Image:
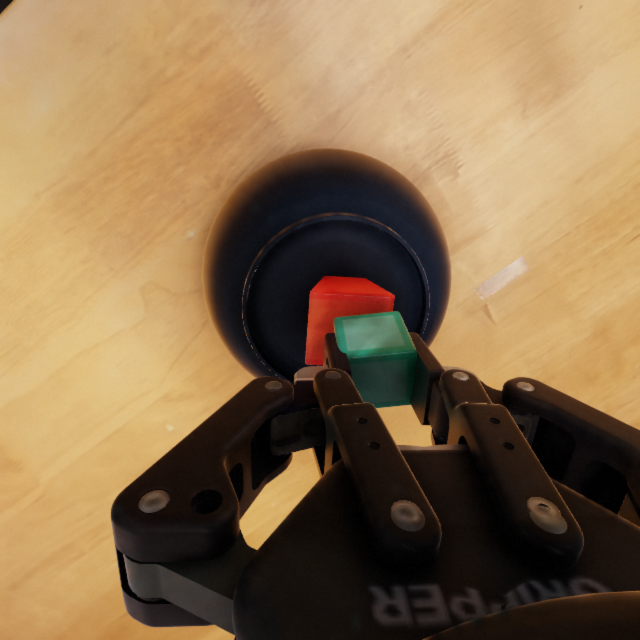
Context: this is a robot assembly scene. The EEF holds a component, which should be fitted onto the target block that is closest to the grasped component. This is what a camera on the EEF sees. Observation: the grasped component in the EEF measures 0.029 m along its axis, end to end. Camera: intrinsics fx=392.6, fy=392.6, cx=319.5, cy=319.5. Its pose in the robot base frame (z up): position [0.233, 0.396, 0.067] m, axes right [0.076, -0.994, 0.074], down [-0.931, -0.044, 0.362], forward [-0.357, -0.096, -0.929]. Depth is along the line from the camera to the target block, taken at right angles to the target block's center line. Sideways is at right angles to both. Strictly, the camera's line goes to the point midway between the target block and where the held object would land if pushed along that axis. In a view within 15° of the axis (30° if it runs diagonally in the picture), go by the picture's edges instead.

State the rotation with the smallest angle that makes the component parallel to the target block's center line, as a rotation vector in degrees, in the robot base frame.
[1, 10, 0]
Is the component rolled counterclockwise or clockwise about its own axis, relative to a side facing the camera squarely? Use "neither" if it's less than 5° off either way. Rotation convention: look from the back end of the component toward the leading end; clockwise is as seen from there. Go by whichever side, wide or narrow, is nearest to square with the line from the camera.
Clockwise
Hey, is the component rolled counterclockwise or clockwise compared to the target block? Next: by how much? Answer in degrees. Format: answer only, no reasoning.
10.1° counterclockwise
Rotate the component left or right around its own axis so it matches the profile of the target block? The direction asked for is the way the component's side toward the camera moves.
Right
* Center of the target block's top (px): x=349, y=331
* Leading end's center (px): x=367, y=339
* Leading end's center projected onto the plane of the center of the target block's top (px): x=361, y=327
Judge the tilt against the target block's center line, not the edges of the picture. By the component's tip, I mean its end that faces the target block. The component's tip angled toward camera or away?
toward
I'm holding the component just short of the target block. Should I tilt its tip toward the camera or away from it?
Away from the camera.
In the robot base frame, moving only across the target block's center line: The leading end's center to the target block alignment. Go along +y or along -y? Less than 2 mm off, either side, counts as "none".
+y
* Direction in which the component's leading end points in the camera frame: [-0.05, -0.52, 0.85]
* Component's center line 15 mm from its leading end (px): x=372, y=360
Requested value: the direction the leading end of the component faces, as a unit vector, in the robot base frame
[0.18, -0.01, -0.98]
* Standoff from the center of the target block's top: 15 mm
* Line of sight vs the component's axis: 35.5°
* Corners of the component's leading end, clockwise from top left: x=332, y=316, x=399, y=309, x=398, y=360, x=337, y=367
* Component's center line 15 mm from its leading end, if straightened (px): x=373, y=354
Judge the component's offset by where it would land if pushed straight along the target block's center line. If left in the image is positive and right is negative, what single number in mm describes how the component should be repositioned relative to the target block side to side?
+6 mm
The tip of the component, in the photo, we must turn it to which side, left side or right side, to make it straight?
left
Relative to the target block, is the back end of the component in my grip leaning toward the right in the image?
No
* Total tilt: 10.1°
